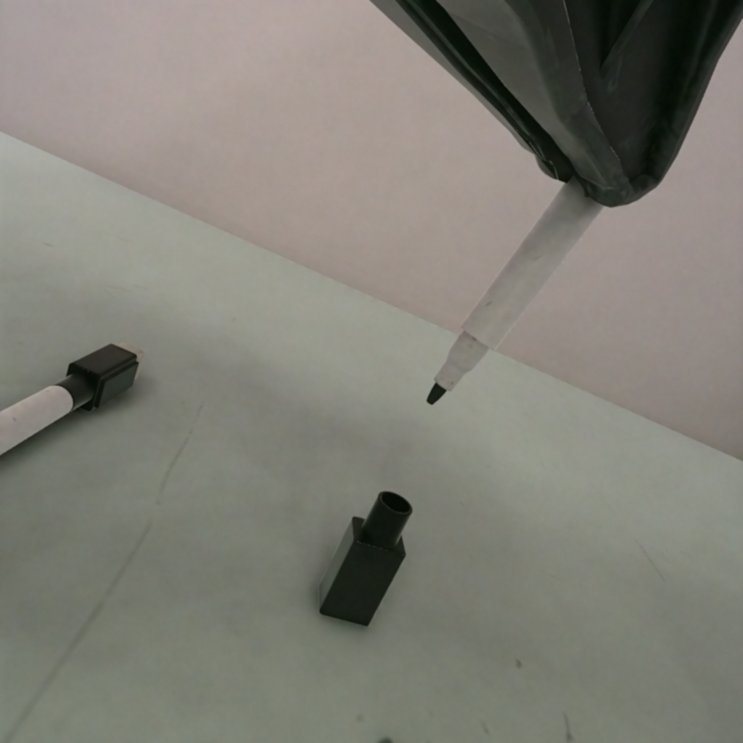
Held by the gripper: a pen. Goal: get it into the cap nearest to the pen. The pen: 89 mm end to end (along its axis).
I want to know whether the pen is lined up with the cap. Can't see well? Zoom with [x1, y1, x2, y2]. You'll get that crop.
[230, 210, 590, 570]
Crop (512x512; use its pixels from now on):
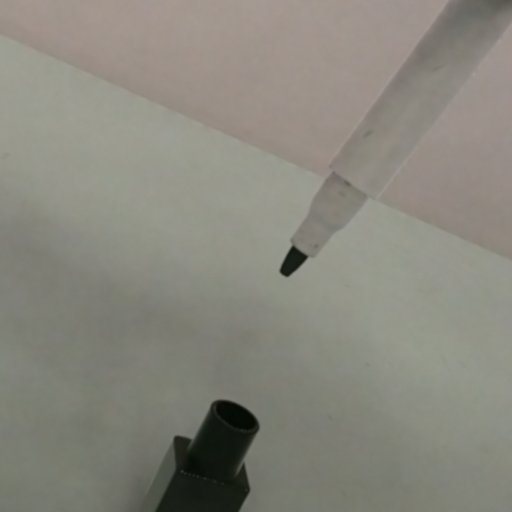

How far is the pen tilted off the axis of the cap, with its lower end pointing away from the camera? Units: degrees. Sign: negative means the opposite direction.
-4

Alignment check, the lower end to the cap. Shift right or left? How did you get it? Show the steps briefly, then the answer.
Lower end at [282, 274], cap at [235, 415]
Gap along the axis ≈ 26.5 mm
Pushed straight in, it lands at [216, 409]
Its miss has a component of 20.4 px left
Scale that way ≈ 6.0 px/mm
Offset = 20.4 / 6.0 = 3.4 mm
=> Right

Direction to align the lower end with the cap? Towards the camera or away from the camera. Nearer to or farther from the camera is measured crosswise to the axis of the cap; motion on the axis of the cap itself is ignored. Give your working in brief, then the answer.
Lower end at [282, 274], cap at [235, 415]
Gap along the axis ≈ 26.5 mm
Pushed straight in, it lands at [216, 409]
Its miss has a component of 3.4 px towards the camera
Scale that way ≈ 2.87 px/mm
Offset = 3.4 / 2.87 = 1.2 mm
=> Away
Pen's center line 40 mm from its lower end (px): [443, 60]
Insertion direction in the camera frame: [-0.39, 0.87, 0.30]
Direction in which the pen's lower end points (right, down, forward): [-0.55, 0.79, 0.26]
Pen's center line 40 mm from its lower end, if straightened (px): [401, 36]
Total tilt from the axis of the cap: 10°
